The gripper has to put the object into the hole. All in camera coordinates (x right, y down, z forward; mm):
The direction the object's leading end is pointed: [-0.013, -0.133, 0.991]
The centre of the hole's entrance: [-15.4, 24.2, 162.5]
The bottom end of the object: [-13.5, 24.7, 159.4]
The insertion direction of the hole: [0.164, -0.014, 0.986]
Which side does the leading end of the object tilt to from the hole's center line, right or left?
Left
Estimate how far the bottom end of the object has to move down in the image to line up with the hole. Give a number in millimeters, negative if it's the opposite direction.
0
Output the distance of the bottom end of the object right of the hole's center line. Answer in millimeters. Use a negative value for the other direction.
2
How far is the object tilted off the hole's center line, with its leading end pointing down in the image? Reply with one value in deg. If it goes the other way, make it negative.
-7
